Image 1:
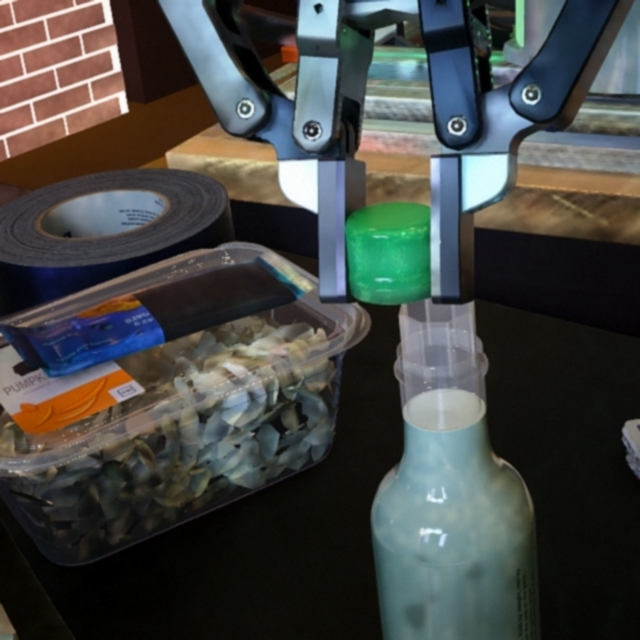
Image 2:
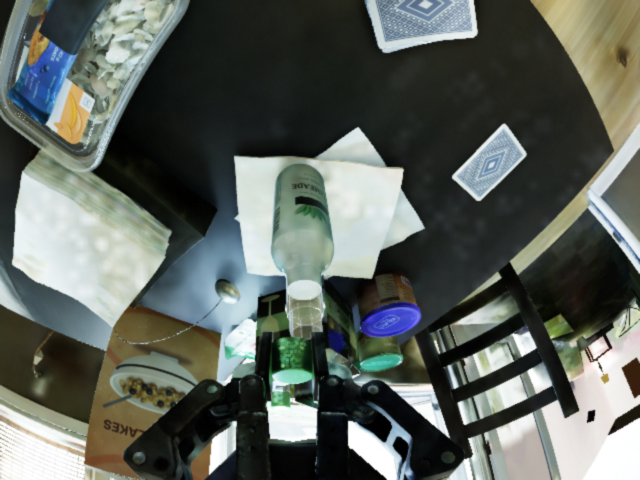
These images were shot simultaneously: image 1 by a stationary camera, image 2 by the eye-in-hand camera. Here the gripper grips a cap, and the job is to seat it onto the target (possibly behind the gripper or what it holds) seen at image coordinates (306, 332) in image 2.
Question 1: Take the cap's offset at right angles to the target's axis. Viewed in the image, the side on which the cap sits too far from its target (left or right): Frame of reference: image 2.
Left
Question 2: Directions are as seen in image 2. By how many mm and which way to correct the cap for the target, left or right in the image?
9.5 mm right
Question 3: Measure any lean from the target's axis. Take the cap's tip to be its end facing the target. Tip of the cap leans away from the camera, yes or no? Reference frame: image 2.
Yes
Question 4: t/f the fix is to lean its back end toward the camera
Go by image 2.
false
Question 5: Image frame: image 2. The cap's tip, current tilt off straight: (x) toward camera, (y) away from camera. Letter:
y
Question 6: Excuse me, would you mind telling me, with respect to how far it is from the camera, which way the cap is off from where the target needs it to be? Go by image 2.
Too far from the camera
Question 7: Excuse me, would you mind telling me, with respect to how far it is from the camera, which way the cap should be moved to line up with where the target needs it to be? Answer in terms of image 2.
Nearer the camera
